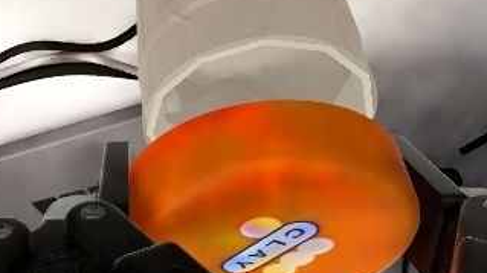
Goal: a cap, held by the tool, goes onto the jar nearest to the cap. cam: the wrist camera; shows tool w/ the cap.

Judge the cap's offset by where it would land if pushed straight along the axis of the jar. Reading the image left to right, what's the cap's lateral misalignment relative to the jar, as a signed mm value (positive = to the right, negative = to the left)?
-3.4 mm
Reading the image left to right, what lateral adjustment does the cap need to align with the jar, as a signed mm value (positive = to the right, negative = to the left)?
+3.4 mm
